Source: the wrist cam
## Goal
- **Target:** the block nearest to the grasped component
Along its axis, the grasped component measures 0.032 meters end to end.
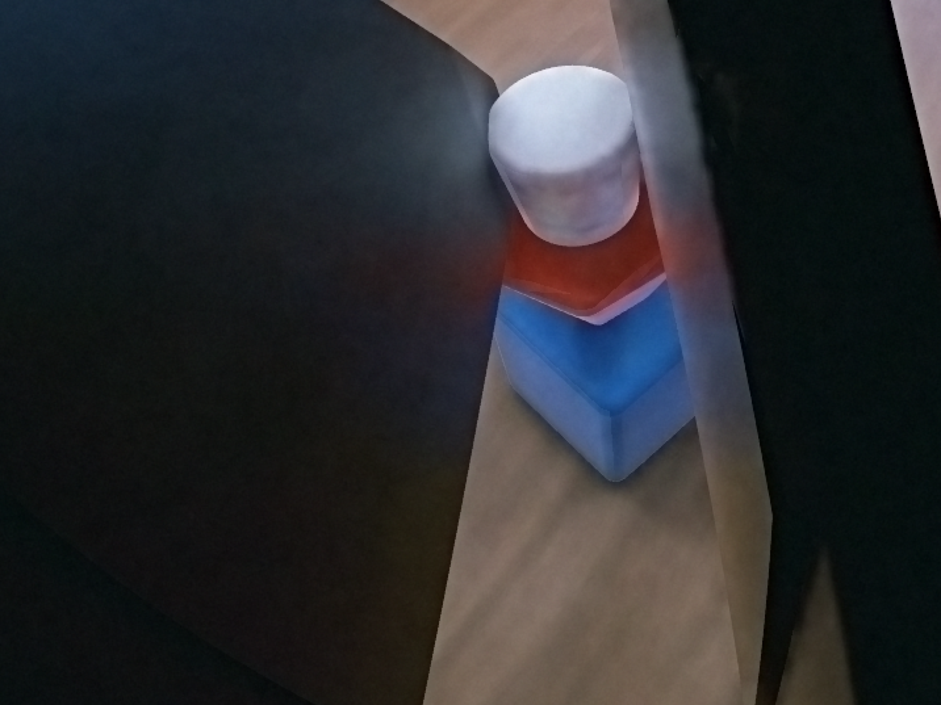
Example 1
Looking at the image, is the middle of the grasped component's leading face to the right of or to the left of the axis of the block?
Left

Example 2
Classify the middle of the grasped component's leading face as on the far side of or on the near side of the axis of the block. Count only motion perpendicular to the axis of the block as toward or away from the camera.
Near side

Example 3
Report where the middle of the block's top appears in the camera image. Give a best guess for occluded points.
(619, 284)

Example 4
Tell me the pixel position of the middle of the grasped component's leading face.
(598, 278)

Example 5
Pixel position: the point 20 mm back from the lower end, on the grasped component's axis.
(576, 186)

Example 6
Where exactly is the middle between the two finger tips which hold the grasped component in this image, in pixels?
(562, 103)

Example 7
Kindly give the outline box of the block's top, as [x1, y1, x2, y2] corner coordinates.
[476, 176, 762, 417]

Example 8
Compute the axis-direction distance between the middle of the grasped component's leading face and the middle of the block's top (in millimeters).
4

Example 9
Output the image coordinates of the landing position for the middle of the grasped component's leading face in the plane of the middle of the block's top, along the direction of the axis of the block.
(600, 294)

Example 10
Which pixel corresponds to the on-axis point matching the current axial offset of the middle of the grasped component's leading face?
(618, 268)

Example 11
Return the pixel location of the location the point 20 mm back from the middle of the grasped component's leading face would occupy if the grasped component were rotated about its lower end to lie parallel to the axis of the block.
(589, 183)
